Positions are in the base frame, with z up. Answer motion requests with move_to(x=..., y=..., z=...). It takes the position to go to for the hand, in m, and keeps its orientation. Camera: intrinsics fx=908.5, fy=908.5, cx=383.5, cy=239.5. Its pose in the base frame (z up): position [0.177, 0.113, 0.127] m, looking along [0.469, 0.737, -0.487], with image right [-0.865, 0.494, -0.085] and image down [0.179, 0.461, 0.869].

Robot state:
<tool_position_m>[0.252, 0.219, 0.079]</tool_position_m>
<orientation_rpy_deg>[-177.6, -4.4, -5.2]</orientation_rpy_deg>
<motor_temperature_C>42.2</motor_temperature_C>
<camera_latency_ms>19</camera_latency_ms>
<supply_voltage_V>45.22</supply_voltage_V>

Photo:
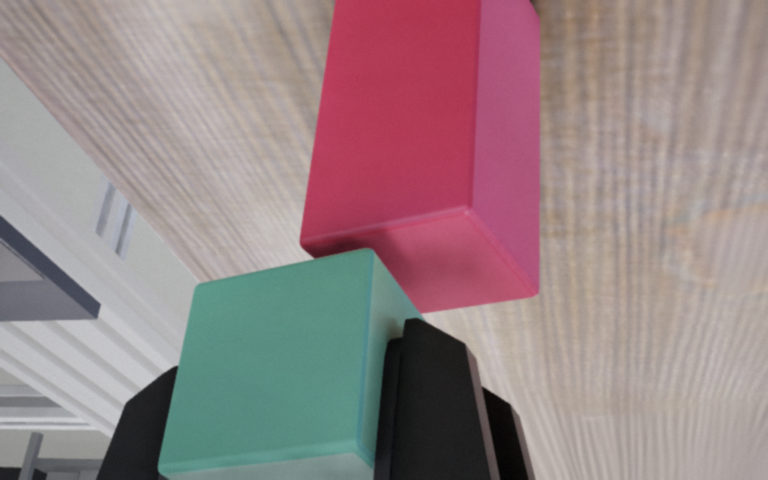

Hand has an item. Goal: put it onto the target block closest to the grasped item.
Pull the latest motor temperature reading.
42.2 C

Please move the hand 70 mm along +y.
move_to(x=0.252, y=0.289, z=0.079)
